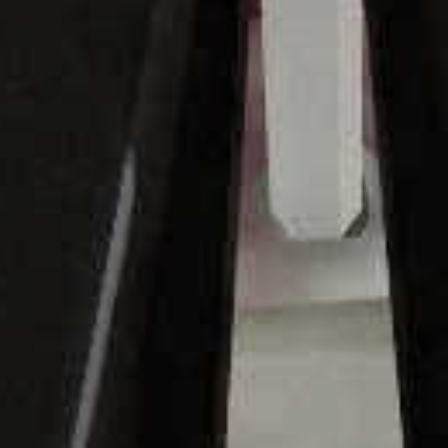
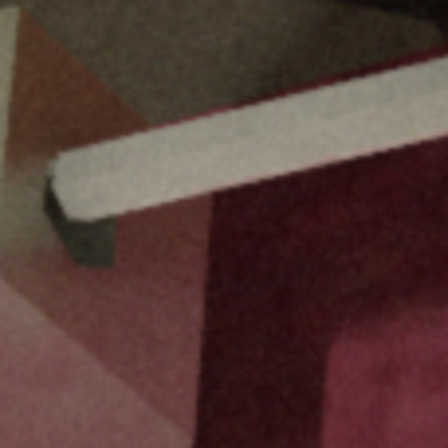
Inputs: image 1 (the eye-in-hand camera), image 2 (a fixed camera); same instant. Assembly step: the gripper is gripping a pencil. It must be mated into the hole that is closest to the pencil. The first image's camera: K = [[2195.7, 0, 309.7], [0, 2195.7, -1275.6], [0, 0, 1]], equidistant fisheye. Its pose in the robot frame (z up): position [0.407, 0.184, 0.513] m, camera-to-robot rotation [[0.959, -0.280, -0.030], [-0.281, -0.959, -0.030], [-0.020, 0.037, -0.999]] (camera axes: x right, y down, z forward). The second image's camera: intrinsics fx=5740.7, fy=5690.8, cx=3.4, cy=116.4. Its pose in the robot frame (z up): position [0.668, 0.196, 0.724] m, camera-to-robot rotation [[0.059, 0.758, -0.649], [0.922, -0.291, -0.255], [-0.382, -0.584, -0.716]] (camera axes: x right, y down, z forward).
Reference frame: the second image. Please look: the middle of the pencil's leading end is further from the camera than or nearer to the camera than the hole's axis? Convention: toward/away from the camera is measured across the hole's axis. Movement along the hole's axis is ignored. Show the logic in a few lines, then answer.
The second image: leading end at (74, 187), hole at (80, 214)
The first image: leading end at (316, 209), hole at (319, 187)
Let g be the gap along the axis, d the offset away from the second image's camera, and s the offset downward in the second image
s ≈ -2.2 mm
In the second image it looks 0.3 mm out along the axis: 0.86 g + 0.51 d = 0.3
In the first image it looks -0.6 mm across the axis (right is positive): -0.56 d + 0.83 s = -0.6
Solving: g = 1.6 mm, d = -2.2 mm
Answer: Nearer
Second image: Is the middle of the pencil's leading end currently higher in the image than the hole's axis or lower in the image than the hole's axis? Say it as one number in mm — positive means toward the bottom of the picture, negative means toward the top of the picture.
-2.2
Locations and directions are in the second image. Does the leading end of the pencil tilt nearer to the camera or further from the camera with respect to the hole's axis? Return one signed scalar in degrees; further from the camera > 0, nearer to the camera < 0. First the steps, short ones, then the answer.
Leading end at (74, 187)
30 mm back along its center line: (387, 110)
If it were straight, that would be at (389, 71)
The difference has a component of 12.5 px nearer to the camera
At about 5.96 px/mm, that's 12.5 / 5.96 = 2.1 mm
Its rear end leans asin(2.1 / 30) = 4° that way, so its leading end points further from the camera
Answer: 4
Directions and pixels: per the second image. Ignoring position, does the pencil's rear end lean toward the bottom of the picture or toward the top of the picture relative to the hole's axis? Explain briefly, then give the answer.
Leading end at (74, 187)
30 mm back along its center line: (387, 110)
If it were straight, that would be at (389, 71)
The difference has a component of 36.0 px toward the bottom of the picture
At about 12.92 px/mm, that's 36.0 / 12.92 = 2.8 mm
Its rear end leans asin(2.8 / 30) = 5° that way, so its leading end points toward the top of the picture
Answer: Down
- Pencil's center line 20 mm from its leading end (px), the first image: (312, 31)
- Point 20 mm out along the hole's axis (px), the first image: (279, 15)
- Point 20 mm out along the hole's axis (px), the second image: (286, 139)
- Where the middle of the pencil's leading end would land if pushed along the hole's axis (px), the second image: (57, 193)
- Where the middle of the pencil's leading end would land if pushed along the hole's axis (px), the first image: (319, 222)
